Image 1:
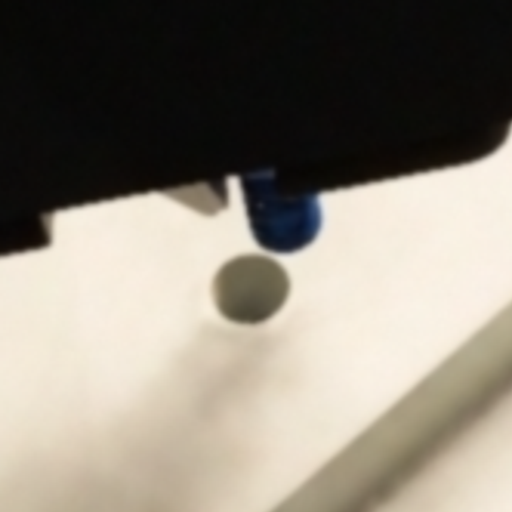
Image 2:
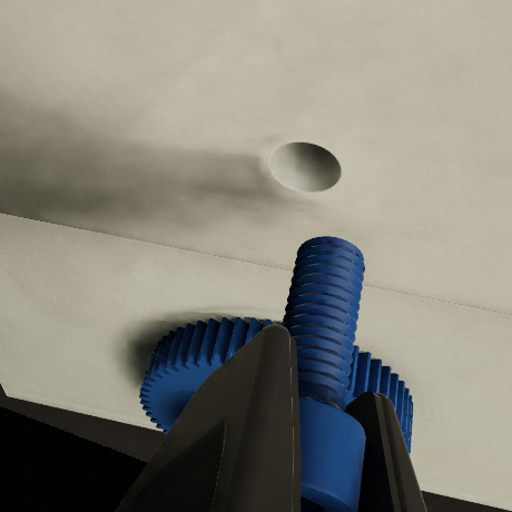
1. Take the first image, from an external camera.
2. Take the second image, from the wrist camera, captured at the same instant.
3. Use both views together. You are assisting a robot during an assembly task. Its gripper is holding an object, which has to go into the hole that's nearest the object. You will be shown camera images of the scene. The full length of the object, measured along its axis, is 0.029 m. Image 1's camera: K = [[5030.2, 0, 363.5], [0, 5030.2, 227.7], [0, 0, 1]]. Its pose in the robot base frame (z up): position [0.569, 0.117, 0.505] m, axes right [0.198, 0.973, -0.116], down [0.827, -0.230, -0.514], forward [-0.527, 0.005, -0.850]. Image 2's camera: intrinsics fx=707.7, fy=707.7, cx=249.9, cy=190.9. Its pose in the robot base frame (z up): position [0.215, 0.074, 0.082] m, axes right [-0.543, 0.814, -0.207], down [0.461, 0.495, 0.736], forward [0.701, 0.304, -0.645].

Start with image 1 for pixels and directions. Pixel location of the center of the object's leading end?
[286, 223]
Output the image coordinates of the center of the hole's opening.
[249, 288]
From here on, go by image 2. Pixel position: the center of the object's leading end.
[331, 257]
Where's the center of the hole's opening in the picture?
[304, 168]
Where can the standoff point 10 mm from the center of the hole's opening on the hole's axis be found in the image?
[291, 229]
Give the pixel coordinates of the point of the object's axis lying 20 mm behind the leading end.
[303, 418]
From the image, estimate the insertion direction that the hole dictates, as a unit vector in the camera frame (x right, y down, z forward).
[0.21, -0.74, 0.64]
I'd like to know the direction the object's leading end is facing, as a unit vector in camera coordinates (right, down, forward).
[0.21, -0.76, 0.62]
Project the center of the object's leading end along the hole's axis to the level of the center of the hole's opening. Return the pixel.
[342, 190]
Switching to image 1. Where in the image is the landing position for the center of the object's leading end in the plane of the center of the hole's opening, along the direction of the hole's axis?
[299, 273]
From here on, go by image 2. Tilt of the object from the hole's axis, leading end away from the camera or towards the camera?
towards
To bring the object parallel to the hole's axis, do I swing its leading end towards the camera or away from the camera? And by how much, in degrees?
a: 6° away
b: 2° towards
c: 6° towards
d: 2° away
d
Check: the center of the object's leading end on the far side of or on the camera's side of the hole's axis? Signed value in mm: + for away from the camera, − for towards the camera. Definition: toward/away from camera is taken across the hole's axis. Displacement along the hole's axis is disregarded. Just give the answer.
2.6
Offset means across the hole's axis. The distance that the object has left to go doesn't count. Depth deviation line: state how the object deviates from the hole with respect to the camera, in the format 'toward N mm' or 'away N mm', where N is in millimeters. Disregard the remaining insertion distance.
away 2.6 mm
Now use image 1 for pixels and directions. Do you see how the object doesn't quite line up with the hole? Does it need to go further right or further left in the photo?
It needs to go further left.
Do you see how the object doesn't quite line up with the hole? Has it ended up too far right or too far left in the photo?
It's ended up too far right.
